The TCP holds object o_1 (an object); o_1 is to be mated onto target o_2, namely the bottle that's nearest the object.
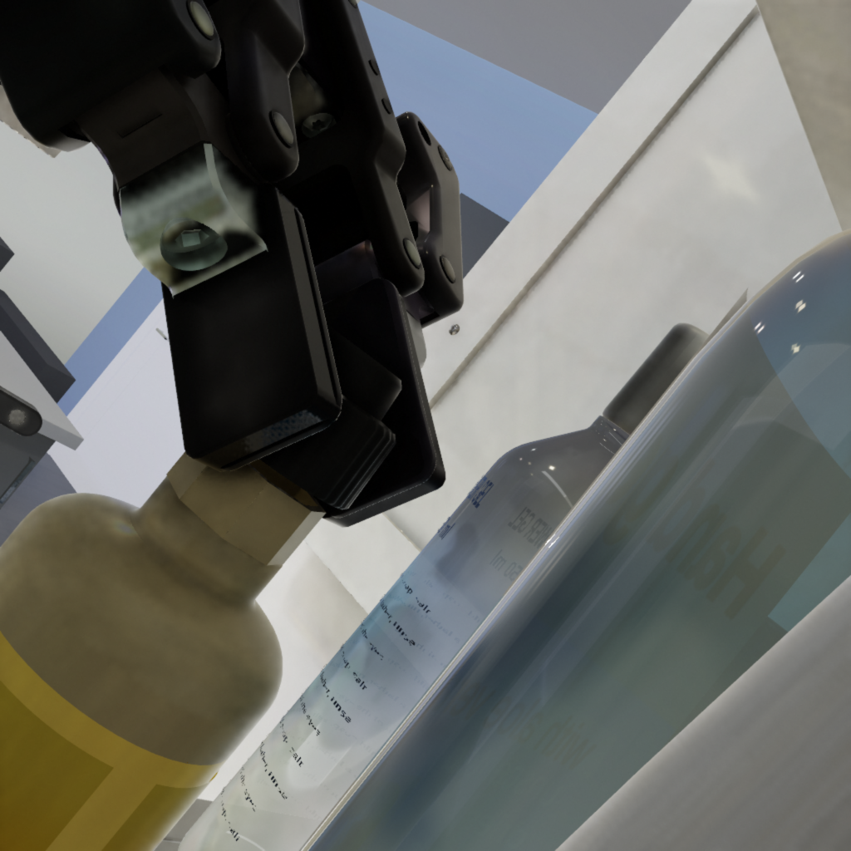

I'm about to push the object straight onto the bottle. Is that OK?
Not yet. Tilt the object's upper end 3 deg right, pivoting on its lower end. Then push it straight on.
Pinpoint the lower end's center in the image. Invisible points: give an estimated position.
[273, 456]
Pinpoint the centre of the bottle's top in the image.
[269, 467]
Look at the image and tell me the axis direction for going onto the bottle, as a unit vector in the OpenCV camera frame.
[-0.64, 0.77, 0.03]
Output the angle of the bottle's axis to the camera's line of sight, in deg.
82 deg
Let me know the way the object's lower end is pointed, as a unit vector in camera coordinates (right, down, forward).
[-0.59, 0.80, 0.00]
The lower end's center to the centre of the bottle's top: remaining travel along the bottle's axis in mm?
1.8 mm
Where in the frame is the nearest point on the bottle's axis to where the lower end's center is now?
[276, 458]
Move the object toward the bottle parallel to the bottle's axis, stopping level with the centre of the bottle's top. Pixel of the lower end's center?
[265, 465]
